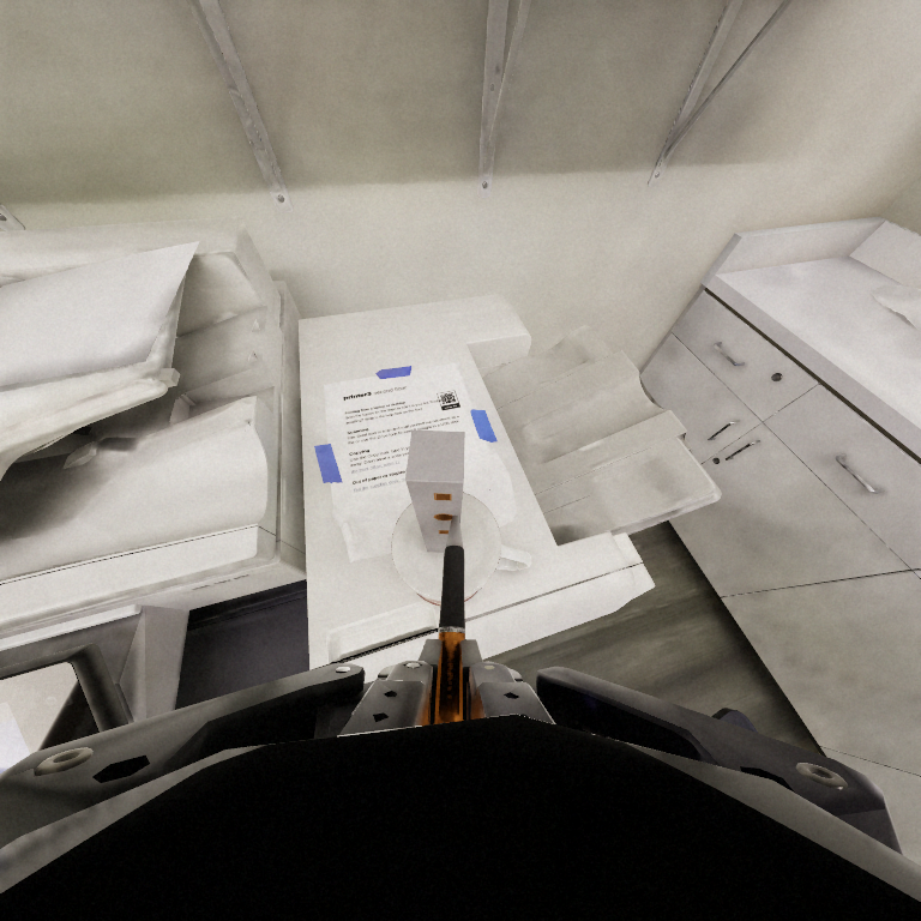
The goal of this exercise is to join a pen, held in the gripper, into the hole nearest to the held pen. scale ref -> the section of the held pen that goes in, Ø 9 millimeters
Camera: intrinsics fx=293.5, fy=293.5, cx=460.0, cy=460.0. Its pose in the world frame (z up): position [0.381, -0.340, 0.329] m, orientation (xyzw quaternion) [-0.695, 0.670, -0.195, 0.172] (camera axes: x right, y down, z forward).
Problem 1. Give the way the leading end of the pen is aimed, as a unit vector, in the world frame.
[0.99, 0.00, -0.12]
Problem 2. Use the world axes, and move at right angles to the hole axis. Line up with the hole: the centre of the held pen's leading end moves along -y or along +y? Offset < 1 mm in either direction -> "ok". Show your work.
Move right ≈ -6.3 mm, along [0.00, -1.00, -0.01]
Move farther from the camera ≈ 2.9 mm, along [0.00, 0.01, -1.00]
y: -6.3 × -1.0 + 2.9 × 0.01 = 6.3 mm
Final answer: +y
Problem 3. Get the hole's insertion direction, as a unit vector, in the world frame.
[1.00, 0.00, 0.00]
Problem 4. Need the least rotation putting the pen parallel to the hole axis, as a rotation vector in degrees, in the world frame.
[0, -7, 0]
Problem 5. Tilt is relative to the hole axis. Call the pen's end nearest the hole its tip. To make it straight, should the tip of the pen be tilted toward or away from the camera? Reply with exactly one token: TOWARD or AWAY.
TOWARD
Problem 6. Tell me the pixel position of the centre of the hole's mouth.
(444, 517)
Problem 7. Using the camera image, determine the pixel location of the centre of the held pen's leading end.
(455, 516)
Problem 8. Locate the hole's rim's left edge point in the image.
(435, 516)
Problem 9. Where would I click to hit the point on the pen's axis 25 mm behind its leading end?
(453, 561)
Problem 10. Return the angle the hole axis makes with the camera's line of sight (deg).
71
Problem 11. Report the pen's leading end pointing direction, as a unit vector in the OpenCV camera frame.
[0.02, -0.80, 0.60]
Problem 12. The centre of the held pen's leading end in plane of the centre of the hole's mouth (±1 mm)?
Yes
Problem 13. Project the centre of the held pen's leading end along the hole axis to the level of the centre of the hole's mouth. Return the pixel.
(455, 516)
